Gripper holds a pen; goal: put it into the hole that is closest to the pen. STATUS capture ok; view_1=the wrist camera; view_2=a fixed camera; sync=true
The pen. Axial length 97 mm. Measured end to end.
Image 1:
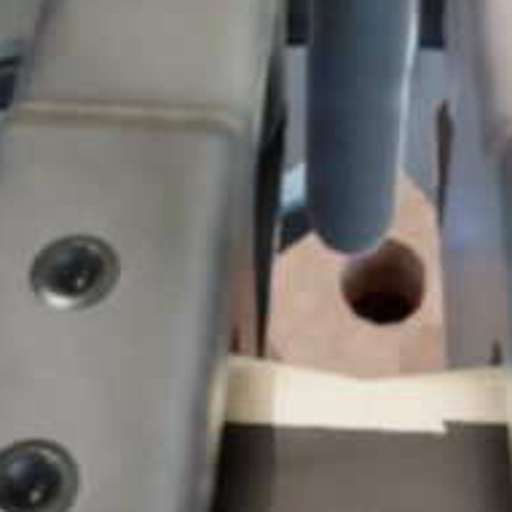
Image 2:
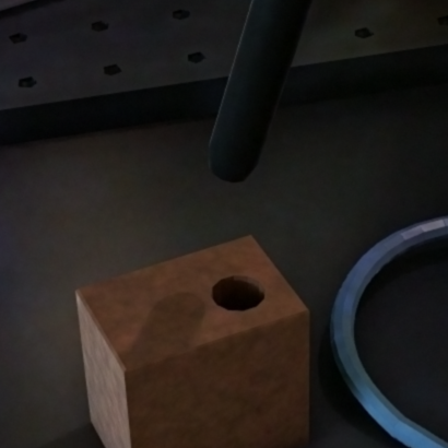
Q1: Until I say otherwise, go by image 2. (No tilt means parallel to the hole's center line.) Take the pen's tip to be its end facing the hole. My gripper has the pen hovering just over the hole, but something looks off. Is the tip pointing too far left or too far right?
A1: Too far left.
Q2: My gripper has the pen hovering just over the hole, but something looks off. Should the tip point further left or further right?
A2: Further right.
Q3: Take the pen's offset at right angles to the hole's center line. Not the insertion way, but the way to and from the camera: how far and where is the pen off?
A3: 4.6 mm too far from the camera
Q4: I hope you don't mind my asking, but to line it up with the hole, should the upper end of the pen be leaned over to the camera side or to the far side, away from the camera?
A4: Far side
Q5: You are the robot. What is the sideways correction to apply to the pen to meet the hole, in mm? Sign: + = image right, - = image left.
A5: +1.0 mm
